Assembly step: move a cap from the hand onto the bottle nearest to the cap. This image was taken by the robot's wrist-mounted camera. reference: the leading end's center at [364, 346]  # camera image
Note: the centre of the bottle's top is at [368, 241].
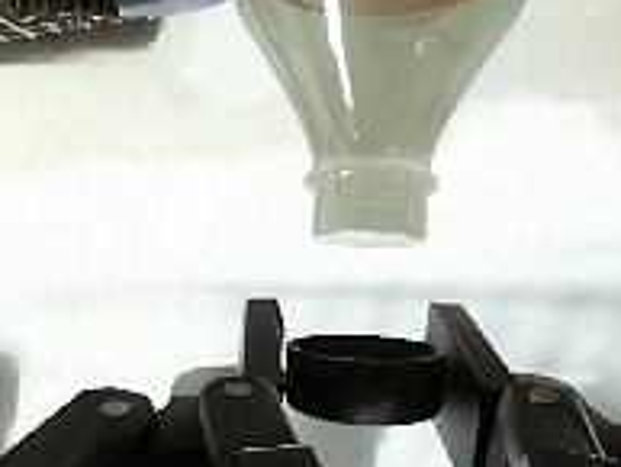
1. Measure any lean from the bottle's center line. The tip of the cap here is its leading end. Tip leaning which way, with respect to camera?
Toward the camera.

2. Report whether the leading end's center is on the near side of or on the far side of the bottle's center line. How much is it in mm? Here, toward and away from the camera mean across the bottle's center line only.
Hard to tell from this view: somewhere between 22.0 mm to the near side and 1.0 mm to the near side. I'd look again from closer, or from another side.

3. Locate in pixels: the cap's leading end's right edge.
[446, 350]

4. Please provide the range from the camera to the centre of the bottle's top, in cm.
17.1 cm

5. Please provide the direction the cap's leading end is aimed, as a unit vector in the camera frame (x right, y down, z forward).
[0.03, -1.00, -0.05]

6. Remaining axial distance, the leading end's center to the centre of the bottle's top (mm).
22.4 mm

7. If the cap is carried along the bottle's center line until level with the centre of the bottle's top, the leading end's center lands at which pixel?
[369, 229]

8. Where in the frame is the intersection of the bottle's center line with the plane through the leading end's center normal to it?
[363, 346]

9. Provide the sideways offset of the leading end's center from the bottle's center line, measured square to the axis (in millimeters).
16.5 mm

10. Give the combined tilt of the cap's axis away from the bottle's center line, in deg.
10°
